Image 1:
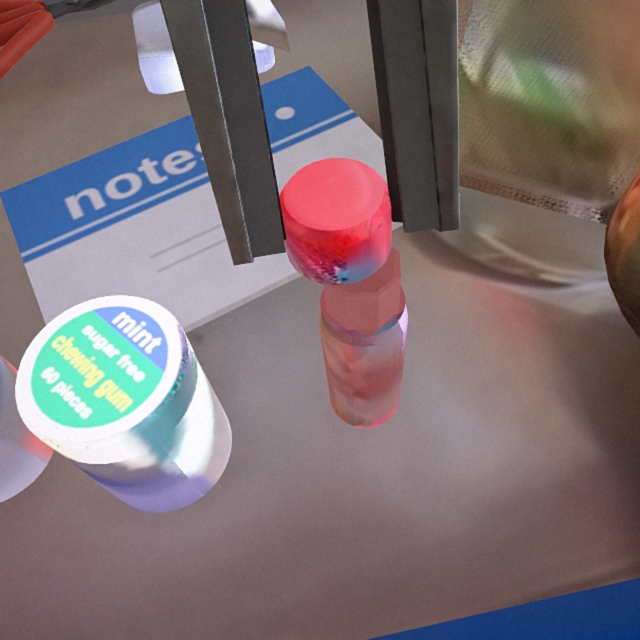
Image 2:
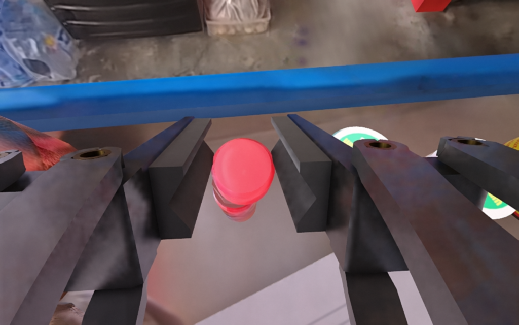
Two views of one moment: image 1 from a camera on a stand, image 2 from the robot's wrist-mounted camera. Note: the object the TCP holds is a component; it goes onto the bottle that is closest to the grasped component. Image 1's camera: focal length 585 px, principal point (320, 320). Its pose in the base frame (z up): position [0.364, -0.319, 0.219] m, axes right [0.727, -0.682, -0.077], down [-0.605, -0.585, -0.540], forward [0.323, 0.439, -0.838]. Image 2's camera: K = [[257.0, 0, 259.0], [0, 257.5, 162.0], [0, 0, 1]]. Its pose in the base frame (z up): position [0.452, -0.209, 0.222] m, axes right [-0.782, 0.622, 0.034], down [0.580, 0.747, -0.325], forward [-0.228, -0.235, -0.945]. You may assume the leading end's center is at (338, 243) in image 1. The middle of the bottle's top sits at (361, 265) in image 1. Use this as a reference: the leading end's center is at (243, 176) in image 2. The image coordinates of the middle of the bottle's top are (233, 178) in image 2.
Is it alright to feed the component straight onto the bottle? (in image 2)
Not yet. Shift the component 5.6 mm left and 2.5 mm farther from the camera. Then slide it straight on.
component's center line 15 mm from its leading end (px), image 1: (334, 205)
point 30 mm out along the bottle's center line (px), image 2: (228, 160)
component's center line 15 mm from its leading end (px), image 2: (243, 168)
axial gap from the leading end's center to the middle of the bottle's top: 8.8 mm
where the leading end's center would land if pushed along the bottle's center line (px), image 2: (243, 181)
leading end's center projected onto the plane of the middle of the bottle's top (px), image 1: (340, 263)
